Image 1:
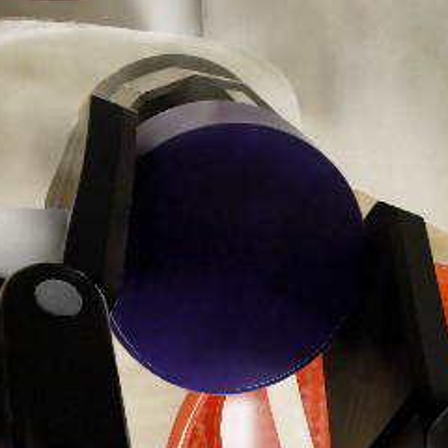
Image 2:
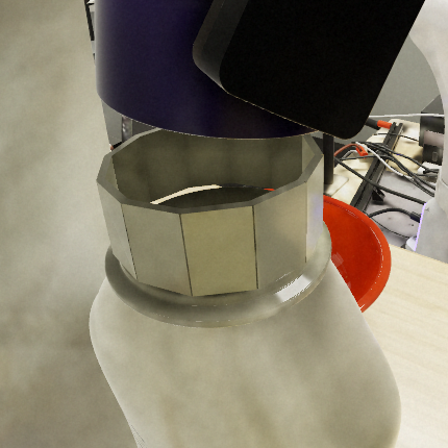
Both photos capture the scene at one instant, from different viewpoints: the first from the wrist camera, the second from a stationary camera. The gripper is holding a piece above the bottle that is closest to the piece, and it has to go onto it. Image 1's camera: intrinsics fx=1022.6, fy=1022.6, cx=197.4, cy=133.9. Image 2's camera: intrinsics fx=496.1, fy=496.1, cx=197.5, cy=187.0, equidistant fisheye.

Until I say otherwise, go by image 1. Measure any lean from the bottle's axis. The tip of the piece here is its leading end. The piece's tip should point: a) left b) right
a
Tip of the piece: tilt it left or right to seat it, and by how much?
Left by 9°
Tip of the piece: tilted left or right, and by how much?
Right by 9°
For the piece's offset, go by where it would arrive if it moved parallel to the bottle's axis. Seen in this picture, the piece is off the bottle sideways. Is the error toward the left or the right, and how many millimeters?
Toward the left, 1.0 mm
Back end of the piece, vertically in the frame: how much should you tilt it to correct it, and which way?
2°, up
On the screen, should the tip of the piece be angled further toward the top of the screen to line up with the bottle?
No
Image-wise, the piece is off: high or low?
Low
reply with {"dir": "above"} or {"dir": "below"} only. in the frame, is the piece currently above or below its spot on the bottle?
{"dir": "below"}
